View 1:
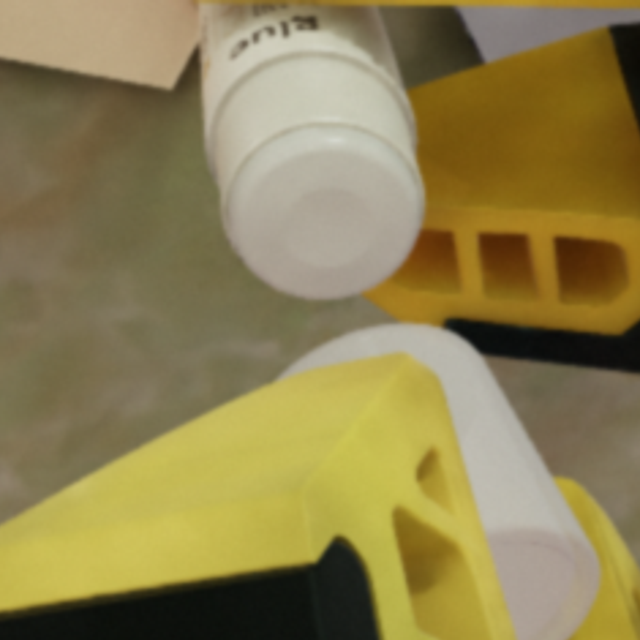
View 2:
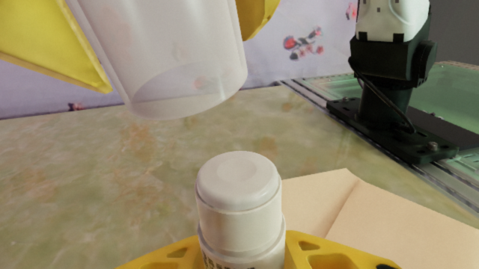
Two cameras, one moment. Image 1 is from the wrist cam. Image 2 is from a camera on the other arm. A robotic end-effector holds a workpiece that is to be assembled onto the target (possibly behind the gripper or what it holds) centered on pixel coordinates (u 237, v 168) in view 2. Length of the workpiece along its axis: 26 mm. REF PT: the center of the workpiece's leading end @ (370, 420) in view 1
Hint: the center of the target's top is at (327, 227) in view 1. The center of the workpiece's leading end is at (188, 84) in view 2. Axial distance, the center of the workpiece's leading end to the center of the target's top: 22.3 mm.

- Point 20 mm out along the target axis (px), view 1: (344, 334)
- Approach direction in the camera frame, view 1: [-0.19, -0.62, 0.76]
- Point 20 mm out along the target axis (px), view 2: (232, 92)
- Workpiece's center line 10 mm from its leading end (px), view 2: (170, 36)
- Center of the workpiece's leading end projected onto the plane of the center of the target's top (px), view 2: (200, 171)
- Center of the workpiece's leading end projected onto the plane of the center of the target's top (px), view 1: (348, 295)
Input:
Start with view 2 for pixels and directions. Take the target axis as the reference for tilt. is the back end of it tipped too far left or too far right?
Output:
left
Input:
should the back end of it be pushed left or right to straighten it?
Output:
right
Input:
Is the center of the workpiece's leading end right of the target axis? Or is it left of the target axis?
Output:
Left
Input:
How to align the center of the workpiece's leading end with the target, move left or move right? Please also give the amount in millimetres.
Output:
9.1 mm right
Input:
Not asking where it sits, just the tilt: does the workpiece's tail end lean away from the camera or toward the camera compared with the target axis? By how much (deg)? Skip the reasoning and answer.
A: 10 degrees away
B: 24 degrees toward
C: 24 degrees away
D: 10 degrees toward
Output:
D
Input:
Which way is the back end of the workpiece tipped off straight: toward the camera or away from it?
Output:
The back end is tipped toward the camera.
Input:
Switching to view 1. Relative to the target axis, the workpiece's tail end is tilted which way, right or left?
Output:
Right
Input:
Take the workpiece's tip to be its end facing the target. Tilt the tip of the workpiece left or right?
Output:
Right
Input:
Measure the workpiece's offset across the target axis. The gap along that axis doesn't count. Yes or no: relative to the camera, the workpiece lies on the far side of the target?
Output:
Yes
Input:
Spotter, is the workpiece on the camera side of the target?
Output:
No
